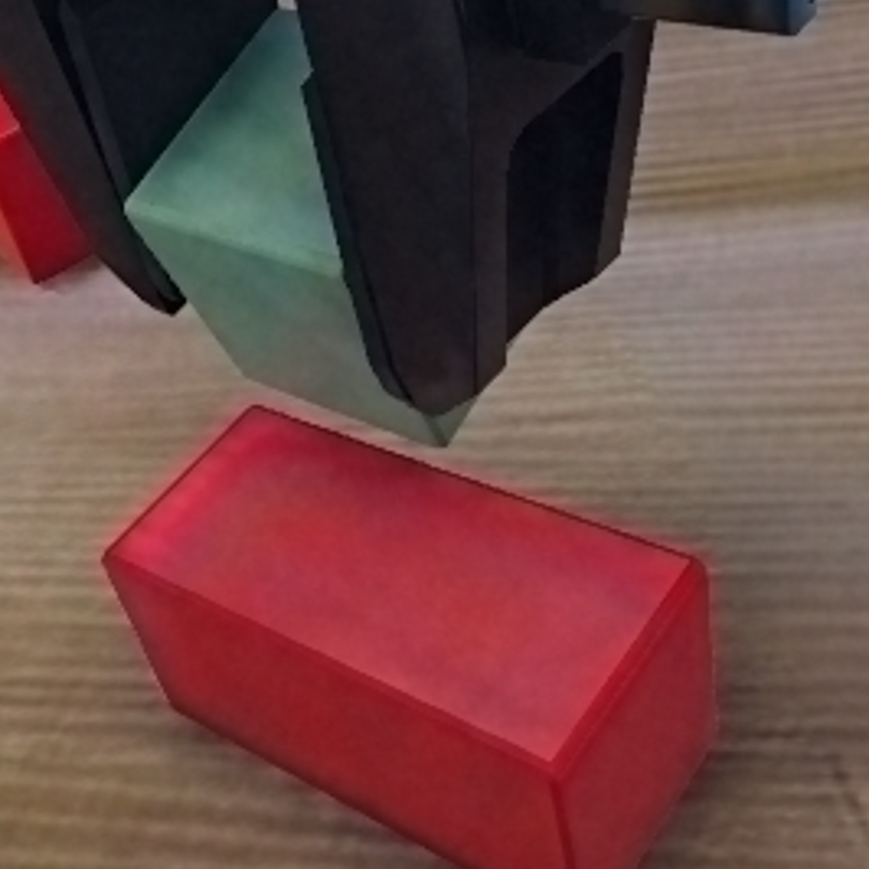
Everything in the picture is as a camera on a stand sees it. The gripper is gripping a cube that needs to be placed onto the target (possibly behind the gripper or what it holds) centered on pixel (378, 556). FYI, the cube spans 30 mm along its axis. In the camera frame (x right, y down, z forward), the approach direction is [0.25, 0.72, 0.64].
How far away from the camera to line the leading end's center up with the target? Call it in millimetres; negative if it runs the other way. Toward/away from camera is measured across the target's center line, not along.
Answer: -23
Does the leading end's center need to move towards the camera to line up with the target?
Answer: yes
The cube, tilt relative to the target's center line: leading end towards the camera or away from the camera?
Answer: away
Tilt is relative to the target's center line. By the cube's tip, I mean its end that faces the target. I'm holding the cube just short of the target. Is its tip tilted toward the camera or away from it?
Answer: Away from the camera.
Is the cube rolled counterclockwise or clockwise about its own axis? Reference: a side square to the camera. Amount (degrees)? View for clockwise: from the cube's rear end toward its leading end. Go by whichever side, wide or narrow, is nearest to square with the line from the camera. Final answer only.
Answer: counterclockwise, 35.3°
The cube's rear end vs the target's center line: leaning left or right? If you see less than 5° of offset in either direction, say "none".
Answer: left
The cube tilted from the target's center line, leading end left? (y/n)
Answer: no
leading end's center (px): [407, 315]
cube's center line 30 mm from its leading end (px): [304, 126]
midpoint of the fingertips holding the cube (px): [352, 285]
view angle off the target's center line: 44.0°
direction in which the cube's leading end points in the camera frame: [0.41, 0.54, 0.74]
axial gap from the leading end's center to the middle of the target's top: 13 mm
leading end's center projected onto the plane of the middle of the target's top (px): [427, 401]
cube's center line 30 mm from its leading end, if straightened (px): [353, 75]
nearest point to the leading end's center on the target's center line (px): [353, 468]
